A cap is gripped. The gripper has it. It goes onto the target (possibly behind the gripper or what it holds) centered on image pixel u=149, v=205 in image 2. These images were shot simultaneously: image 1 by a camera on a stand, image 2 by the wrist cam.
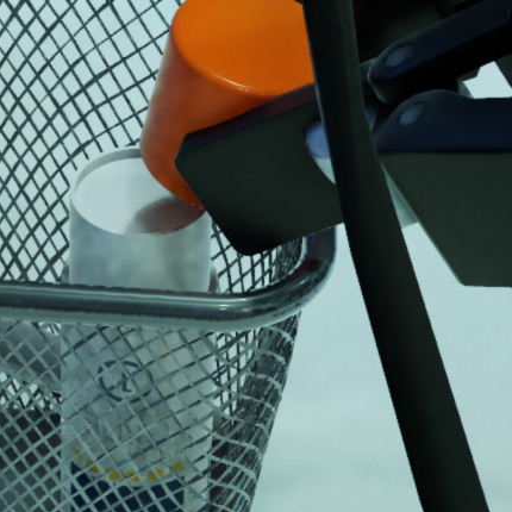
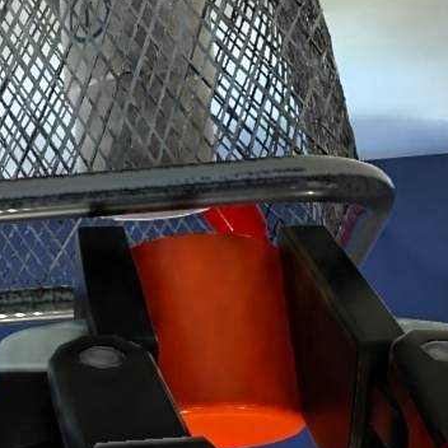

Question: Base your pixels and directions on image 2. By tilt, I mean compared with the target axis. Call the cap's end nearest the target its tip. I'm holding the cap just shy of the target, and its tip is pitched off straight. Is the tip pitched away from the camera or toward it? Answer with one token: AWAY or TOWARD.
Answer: AWAY
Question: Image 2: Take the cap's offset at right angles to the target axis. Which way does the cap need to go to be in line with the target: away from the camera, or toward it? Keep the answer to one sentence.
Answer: It needs to go away from the camera.
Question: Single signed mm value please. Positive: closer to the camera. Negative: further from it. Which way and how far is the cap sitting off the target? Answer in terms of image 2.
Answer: 13.4
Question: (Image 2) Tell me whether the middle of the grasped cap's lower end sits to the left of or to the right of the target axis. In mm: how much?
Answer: 6.1 mm right
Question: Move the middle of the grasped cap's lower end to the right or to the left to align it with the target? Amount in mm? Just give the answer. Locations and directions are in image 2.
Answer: 6.1 mm left
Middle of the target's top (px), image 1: (140, 190)
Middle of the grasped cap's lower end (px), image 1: (221, 157)
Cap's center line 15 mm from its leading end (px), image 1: (241, 87)
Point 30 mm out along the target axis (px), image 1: (144, 44)
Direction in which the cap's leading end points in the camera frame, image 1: [-0.18, 0.71, 0.68]
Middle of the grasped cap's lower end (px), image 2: (193, 265)
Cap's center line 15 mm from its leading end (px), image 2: (203, 362)
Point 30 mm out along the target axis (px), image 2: (163, 387)
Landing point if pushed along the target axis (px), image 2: (185, 182)
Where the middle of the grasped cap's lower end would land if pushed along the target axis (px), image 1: (218, 220)
